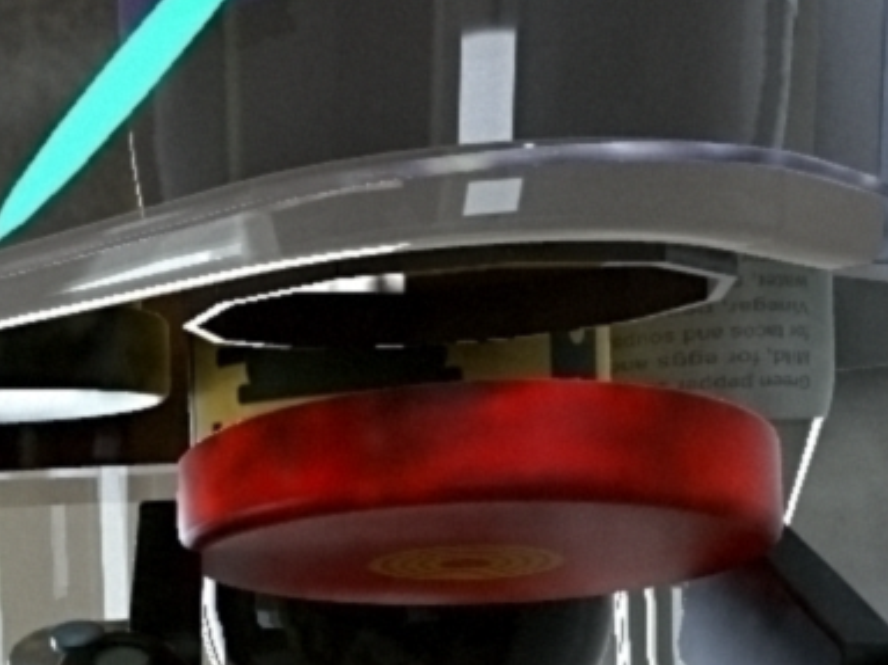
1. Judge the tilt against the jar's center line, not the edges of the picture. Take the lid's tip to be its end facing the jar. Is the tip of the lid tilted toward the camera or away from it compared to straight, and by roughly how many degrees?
Away from the camera, 13.4°

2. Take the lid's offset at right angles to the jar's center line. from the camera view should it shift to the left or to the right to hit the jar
to the left

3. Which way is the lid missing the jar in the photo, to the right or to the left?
It's missing it to the right.

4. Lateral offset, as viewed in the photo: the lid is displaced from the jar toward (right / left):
Right

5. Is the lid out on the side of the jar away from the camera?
Yes
